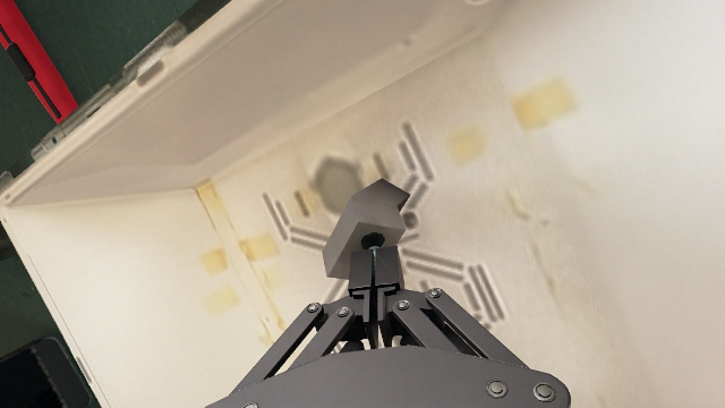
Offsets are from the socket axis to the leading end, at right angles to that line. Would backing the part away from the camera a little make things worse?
Yes
